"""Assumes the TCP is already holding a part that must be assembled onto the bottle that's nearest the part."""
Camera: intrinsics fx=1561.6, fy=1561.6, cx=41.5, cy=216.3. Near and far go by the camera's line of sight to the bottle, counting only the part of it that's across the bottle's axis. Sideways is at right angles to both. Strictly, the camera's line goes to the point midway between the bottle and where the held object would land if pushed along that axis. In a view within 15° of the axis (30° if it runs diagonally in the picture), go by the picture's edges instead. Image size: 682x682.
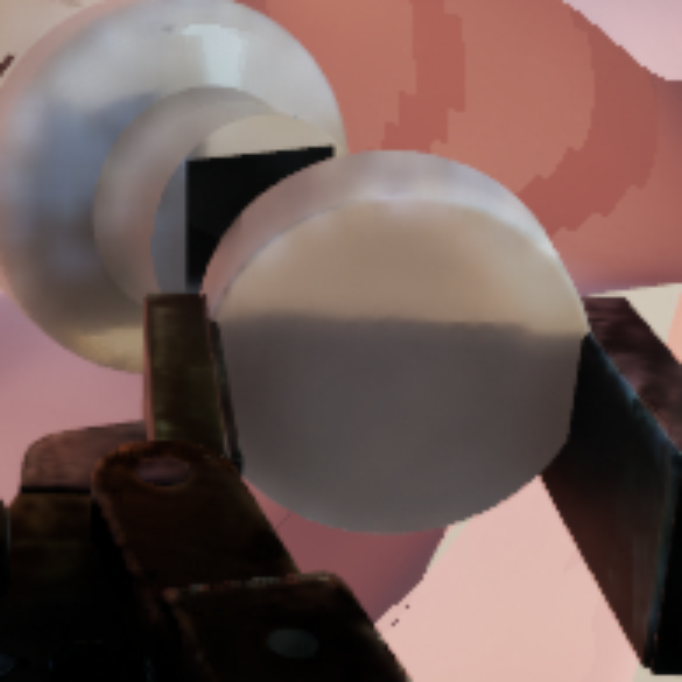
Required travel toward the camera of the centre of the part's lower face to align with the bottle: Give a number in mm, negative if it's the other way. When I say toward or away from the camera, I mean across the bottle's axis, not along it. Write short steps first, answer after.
Leading end at [379, 319], bottle at [261, 232]
Gap along the axis ≈ 32.6 mm
Pushed straight on, it lands at [235, 243]
Its miss has a component of 18.0 px toward the camera
Scale that way ≈ 6.68 px/mm
Offset = 18.0 / 6.68 = 2.7 mm
Final answer: -2.7

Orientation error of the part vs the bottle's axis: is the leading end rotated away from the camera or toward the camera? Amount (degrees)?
away, 19°

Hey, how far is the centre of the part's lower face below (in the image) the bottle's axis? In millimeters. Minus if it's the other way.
2.8

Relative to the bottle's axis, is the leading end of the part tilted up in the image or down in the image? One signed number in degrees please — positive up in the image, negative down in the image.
20

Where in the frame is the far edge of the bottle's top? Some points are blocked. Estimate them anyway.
[349, 278]

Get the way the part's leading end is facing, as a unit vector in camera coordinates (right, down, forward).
[0.08, -0.39, 0.92]

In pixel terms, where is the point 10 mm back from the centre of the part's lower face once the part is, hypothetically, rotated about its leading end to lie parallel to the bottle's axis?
[434, 348]
